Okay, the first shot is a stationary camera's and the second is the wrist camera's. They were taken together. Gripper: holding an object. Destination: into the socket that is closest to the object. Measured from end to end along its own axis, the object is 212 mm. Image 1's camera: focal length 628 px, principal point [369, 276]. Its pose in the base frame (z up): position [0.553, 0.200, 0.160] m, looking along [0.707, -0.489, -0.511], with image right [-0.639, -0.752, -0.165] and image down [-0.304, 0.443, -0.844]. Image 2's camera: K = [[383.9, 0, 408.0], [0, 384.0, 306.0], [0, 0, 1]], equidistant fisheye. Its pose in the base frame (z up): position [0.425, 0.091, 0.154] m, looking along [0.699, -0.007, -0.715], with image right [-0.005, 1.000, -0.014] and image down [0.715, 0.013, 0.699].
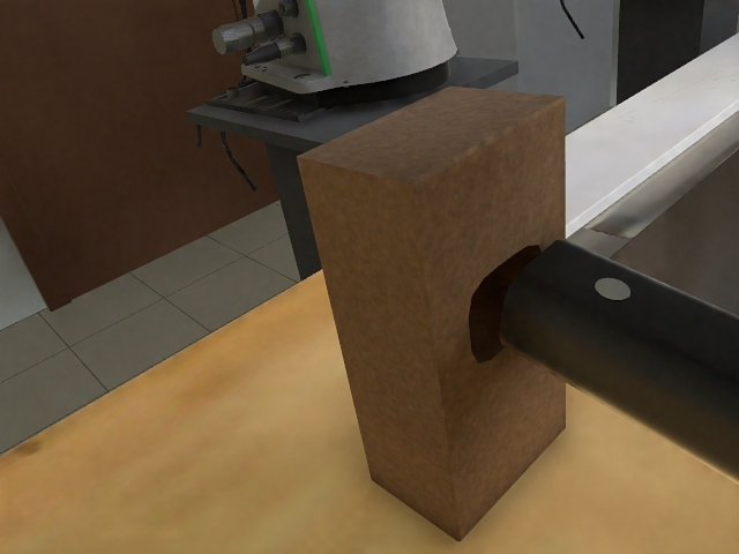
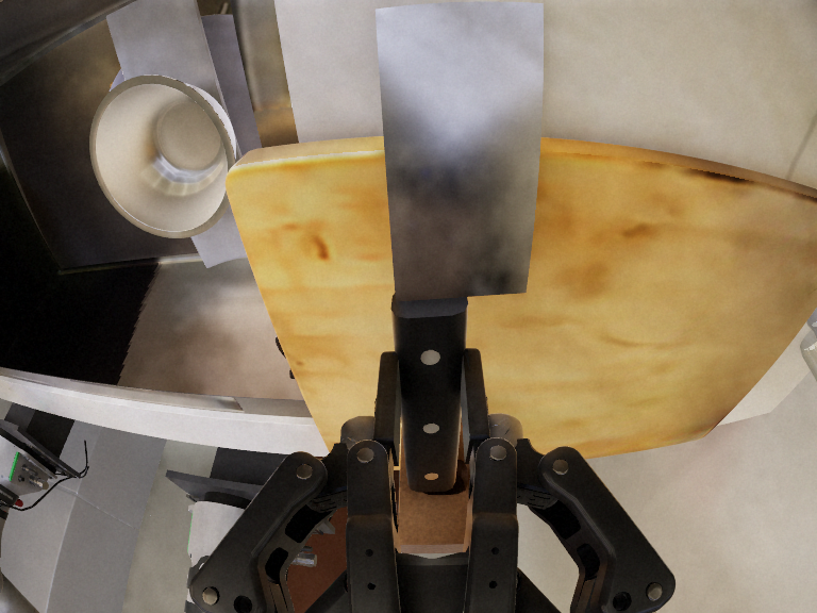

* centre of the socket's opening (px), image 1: [509, 302]
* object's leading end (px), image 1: [530, 290]
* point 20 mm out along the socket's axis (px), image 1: [591, 332]
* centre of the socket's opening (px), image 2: [442, 476]
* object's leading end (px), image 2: [431, 476]
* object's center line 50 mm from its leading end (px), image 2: [429, 421]
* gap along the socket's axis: 1.5 mm
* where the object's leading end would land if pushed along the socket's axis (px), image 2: [431, 477]
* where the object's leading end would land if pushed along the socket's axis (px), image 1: [524, 288]
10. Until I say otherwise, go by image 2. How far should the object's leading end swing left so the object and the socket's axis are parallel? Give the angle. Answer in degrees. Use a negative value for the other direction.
0
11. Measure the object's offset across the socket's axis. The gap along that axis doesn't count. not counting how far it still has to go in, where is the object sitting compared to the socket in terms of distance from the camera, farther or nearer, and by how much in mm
nearer, 0.6 mm
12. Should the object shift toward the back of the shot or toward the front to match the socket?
Toward the back
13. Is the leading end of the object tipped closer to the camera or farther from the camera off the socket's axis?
closer
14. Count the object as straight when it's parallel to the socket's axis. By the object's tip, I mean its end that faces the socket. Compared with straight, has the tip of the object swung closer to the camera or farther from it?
closer
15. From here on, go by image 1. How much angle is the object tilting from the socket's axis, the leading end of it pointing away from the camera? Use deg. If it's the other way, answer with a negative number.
-7
